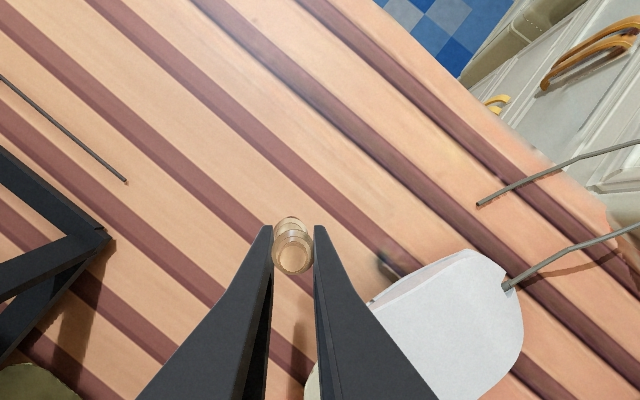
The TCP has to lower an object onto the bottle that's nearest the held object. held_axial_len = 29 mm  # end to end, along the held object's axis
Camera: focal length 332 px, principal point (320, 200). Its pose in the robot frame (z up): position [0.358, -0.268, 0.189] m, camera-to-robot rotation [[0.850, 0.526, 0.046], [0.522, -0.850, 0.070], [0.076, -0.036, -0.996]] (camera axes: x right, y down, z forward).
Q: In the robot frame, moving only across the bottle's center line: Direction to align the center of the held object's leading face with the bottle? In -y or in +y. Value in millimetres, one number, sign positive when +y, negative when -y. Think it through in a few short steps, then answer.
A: Move right ≈ -1.5 mm, along [0.85, 0.52, 0.00]
Move down in the image ≈ -3.6 mm, along [0.52, -0.85, 0.00]
y: -1.5 × 0.52 + -3.6 × -0.85 = 2.3 mm
So: +2.3
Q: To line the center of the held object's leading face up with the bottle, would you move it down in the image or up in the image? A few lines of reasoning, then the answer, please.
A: Leading end at (294, 248), bottle at (290, 238)
Gap along the axis ≈ 2.0 mm
Pushed straight on, it lands at (294, 248)
Its miss has a component of 10.2 px down in the image
Scale that way ≈ 2.82 px/mm
Offset = 10.2 / 2.82 = 3.6 mm
So: Up
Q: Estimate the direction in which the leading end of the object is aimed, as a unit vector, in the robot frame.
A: [0.02, -0.01, -1.00]
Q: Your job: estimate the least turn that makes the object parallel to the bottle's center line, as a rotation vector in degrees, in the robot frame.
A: [1, 1, 0]
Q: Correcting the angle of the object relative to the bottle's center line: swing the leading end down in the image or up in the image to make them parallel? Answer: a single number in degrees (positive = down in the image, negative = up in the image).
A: -1
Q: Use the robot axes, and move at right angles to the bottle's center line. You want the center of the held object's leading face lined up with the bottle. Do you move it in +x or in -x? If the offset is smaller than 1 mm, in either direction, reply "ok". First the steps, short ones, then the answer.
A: Move right ≈ -1.5 mm, along [0.85, 0.52, 0.00]
Move down in the image ≈ -3.6 mm, along [0.52, -0.85, 0.00]
x: -1.5 × 0.85 + -3.6 × 0.52 = -3.1 mm
So: -x
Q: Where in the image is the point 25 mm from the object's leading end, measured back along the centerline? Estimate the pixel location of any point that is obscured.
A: (293, 257)
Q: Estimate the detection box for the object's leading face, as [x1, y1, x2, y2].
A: [274, 229, 314, 268]
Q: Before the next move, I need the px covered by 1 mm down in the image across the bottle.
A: 2.8
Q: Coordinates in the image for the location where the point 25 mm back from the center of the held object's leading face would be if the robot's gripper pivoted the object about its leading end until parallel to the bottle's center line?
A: (294, 258)
